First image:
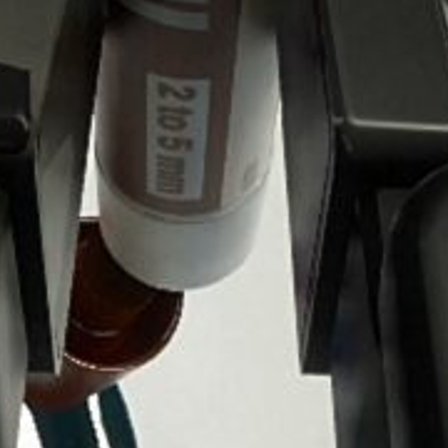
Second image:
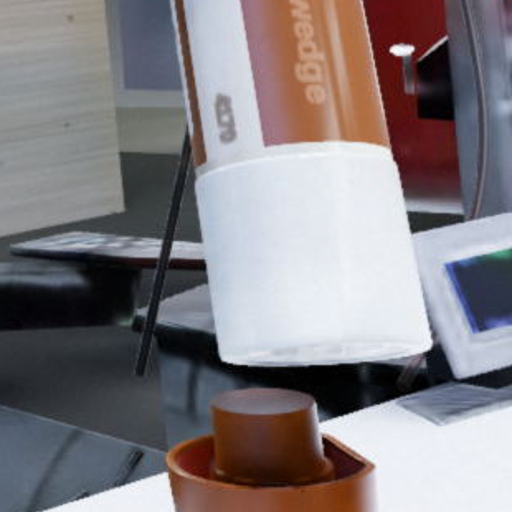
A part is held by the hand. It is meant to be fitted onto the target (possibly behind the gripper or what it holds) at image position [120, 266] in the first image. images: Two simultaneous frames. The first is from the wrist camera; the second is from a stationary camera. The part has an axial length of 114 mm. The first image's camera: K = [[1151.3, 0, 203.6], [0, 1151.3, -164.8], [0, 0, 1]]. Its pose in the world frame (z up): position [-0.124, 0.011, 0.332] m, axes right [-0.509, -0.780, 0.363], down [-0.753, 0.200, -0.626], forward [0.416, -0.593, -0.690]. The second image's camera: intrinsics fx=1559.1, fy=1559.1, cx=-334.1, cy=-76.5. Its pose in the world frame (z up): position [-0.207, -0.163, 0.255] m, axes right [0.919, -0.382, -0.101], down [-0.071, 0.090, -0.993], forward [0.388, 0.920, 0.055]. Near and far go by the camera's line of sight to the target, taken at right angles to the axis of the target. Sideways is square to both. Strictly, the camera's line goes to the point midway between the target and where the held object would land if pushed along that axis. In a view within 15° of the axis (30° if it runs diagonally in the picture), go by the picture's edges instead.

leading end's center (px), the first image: [180, 210]
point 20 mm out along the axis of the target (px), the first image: [185, 190]
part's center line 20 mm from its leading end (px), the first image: [185, 117]
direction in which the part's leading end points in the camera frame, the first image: [-0.04, 0.68, 0.73]
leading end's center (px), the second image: [324, 355]
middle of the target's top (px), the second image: [262, 400]
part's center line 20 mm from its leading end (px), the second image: [287, 137]
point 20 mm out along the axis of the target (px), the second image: [236, 186]
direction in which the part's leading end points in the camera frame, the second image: [0.02, 0.93, -0.37]
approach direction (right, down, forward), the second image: [0.10, 0.99, -0.06]
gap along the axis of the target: 5.1 mm
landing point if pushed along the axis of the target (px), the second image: [331, 412]
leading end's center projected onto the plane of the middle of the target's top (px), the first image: [165, 228]

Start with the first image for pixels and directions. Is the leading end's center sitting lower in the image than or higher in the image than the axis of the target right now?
higher

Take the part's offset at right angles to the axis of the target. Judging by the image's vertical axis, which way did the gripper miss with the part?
Up

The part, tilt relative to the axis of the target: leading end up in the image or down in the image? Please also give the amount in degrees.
1° down

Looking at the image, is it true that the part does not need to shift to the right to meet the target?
Yes

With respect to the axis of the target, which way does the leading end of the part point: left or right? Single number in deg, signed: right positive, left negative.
+19

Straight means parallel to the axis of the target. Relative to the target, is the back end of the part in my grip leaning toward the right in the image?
No
